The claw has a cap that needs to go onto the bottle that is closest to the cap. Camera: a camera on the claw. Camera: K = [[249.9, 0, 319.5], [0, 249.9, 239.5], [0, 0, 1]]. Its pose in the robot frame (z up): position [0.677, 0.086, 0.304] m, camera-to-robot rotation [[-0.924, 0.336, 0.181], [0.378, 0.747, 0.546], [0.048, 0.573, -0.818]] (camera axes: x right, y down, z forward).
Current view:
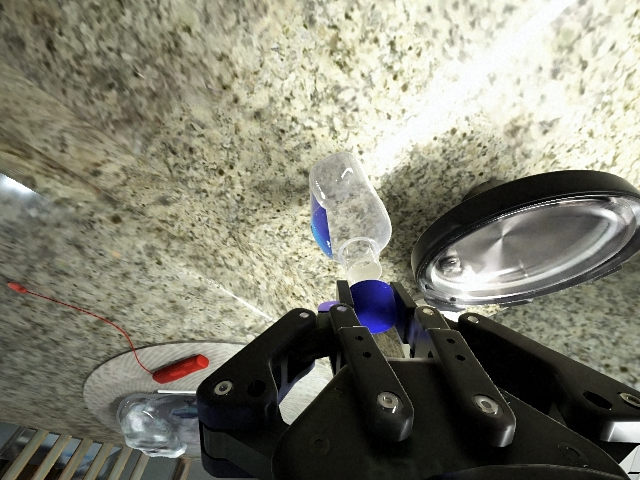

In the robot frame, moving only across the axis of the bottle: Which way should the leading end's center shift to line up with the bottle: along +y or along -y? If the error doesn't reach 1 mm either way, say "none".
-y
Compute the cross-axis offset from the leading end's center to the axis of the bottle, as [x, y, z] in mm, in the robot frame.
[-0.9, -2.0, 0.0]
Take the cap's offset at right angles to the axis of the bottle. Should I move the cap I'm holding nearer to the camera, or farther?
I should move it nearer.
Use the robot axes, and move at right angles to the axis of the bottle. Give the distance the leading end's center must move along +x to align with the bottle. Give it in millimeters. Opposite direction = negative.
-0.9
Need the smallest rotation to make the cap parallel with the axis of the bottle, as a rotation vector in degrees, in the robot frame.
[3, -6, 0]
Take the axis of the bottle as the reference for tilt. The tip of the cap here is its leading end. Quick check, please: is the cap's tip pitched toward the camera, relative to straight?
Yes
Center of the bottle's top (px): (363, 273)
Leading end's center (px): (369, 294)
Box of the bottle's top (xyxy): [346, 259, 382, 285]
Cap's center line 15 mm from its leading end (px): (372, 315)
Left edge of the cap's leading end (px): (346, 298)
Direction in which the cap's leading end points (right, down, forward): [0.03, -0.64, 0.76]
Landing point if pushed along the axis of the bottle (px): (363, 275)
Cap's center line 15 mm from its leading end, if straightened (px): (374, 314)
